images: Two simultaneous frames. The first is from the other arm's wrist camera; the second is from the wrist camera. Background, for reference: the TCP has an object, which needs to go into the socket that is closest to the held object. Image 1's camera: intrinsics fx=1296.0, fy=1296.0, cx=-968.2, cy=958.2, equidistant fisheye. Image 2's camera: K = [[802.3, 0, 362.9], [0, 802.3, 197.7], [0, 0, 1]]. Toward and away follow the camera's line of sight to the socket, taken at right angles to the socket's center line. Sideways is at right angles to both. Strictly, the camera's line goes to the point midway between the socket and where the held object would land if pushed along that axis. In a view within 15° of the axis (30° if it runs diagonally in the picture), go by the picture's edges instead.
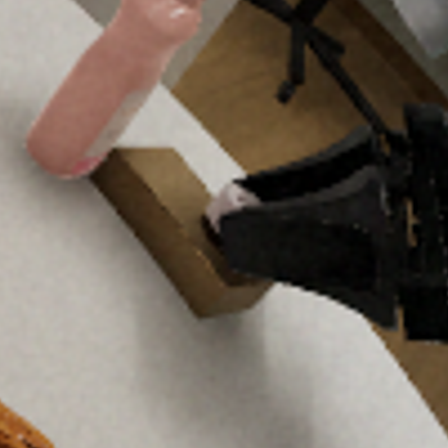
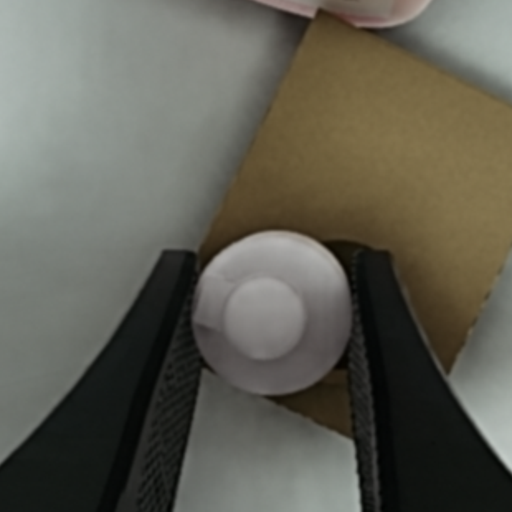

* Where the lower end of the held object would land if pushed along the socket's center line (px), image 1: (216, 246)
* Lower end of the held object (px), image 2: (278, 303)
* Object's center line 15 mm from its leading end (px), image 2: (271, 316)
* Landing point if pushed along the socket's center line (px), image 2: (282, 295)
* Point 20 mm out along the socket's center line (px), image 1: (252, 211)
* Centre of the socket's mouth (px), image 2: (338, 311)
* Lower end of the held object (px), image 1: (230, 232)
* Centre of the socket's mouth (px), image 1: (224, 241)
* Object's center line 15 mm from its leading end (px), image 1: (251, 208)
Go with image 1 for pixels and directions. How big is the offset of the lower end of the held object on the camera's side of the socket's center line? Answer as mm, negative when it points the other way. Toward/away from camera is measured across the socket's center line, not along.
+10.8
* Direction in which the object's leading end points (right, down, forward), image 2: [-0.03, 0.00, 1.00]
